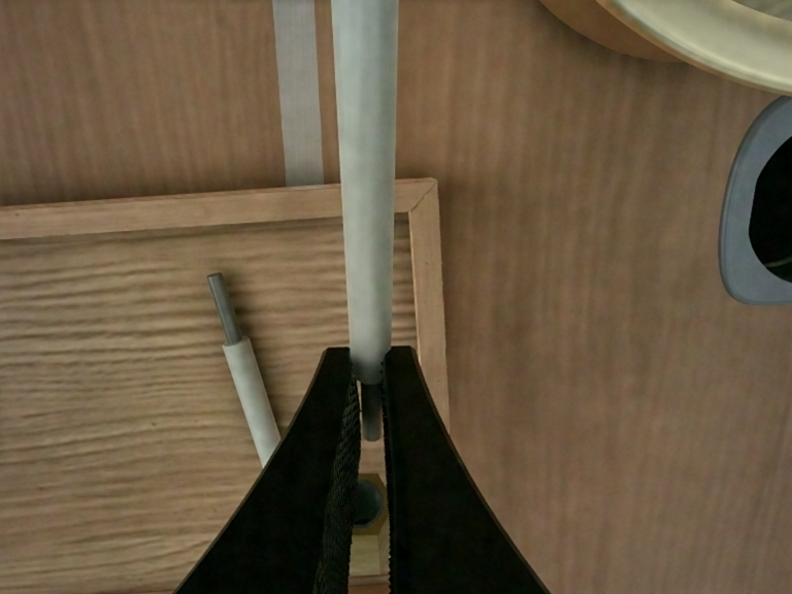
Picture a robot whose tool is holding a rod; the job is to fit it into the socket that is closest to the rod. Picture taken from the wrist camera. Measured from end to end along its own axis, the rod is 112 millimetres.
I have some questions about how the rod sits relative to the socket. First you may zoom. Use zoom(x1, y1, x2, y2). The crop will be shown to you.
zoom(230, 270, 510, 550)
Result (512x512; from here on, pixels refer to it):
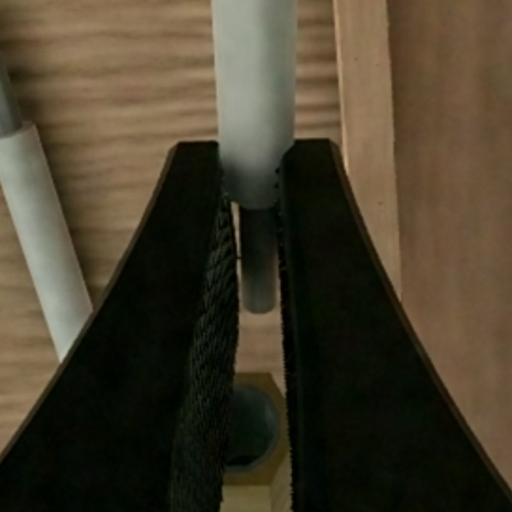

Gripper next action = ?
Swing the rod's back end 10° closer to the camera, pivoting on its leading end. Move the rod 4.5 mm left and 9.4 mm closer to the camera. Then guide it straight in.

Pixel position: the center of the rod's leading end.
[259, 300]

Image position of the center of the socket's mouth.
[237, 427]

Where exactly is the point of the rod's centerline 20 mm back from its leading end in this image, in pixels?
[258, 195]

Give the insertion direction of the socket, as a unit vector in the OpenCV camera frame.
[-0.01, 0.66, 0.75]

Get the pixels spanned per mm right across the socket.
7.4

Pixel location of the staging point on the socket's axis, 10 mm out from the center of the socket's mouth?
[234, 400]

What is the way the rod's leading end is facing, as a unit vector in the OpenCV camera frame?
[-0.02, 0.78, 0.63]

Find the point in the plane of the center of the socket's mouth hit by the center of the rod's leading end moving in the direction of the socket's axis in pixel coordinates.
[263, 355]

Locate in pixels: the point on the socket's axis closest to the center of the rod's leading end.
[231, 377]

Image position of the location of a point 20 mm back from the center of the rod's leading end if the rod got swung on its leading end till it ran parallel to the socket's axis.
[254, 219]
